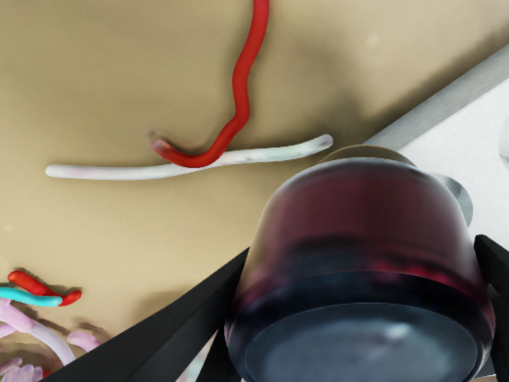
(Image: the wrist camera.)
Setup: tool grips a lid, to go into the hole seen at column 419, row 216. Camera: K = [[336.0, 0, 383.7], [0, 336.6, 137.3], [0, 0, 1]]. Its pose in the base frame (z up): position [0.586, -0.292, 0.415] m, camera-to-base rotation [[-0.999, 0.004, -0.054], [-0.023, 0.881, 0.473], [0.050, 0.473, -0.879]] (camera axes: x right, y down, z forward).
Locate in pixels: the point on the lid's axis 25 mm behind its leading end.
(366, 238)
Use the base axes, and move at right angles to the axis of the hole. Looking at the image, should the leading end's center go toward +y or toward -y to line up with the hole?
+y
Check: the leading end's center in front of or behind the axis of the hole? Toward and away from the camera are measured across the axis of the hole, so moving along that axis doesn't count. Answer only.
In front
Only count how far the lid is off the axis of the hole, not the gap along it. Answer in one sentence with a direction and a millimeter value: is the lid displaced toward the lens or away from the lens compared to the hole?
It is displaced 35 mm toward the lens.
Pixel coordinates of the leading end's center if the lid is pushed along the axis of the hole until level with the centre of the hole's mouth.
(366, 163)
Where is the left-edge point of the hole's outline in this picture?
(365, 223)
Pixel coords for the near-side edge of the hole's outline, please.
(415, 171)
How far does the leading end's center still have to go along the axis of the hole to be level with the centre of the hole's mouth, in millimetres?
20 mm
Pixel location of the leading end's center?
(366, 189)
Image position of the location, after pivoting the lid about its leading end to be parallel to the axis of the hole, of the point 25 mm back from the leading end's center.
(366, 234)
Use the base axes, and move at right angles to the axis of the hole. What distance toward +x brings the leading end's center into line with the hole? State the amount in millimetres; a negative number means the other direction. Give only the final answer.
-27
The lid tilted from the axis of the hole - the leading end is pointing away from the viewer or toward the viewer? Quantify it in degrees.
Toward, 4.4°
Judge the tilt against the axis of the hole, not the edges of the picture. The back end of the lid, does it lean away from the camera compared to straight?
Yes
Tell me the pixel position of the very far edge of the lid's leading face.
(373, 229)
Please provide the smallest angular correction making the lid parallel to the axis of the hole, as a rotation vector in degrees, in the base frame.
[4, 0, 0]
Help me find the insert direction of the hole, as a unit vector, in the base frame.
[0.00, 0.00, -1.00]
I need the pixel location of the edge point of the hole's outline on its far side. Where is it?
(422, 255)
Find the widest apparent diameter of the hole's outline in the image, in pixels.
108 px
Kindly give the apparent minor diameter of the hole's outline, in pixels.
83 px
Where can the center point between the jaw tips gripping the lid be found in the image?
(368, 254)
